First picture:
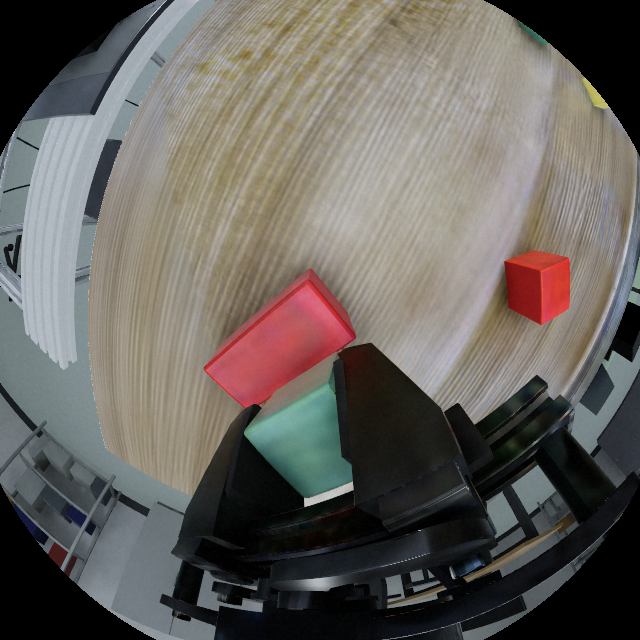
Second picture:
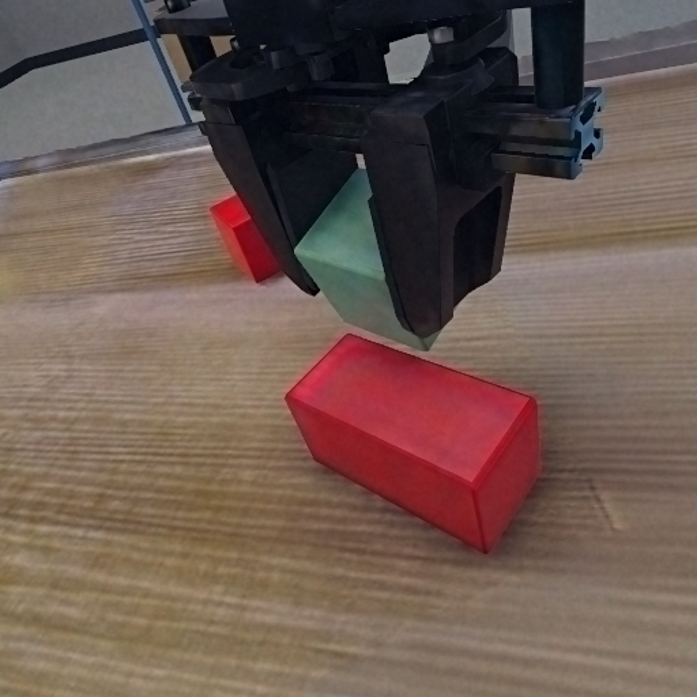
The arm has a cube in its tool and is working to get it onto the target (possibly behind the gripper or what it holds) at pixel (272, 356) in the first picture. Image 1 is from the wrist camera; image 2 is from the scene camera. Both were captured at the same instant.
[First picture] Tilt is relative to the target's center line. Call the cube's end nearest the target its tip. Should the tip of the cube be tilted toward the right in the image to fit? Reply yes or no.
no

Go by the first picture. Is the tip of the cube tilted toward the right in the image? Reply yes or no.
yes

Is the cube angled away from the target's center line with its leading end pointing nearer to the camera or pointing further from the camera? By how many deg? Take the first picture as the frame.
further, 11°

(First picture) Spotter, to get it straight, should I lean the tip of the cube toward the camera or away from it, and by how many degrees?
Toward the camera, 11°

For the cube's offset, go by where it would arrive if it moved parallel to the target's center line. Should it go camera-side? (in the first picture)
Yes.

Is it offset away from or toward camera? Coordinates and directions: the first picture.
Away

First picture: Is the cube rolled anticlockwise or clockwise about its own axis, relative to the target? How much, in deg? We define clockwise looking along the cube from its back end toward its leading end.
clockwise, 2°

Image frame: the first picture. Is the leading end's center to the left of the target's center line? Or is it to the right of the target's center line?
right
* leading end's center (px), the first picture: (328, 402)
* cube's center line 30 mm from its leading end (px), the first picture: (315, 452)
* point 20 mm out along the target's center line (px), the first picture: (263, 386)
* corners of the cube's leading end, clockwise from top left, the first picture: (274, 390), (338, 349), (383, 411), (320, 445)
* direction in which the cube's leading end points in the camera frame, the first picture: [0.14, -0.13, 0.98]
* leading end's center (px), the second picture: (412, 296)
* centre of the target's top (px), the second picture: (400, 396)
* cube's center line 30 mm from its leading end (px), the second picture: (369, 217)
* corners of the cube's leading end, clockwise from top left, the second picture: (398, 245), (485, 266), (428, 355), (343, 323)
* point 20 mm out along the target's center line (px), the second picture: (383, 338)
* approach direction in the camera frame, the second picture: [0.25, 0.72, 0.64]
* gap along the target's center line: 13 mm
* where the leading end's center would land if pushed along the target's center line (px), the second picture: (420, 332)
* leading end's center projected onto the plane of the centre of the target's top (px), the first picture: (327, 382)

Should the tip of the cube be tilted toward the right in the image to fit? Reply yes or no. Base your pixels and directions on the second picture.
no
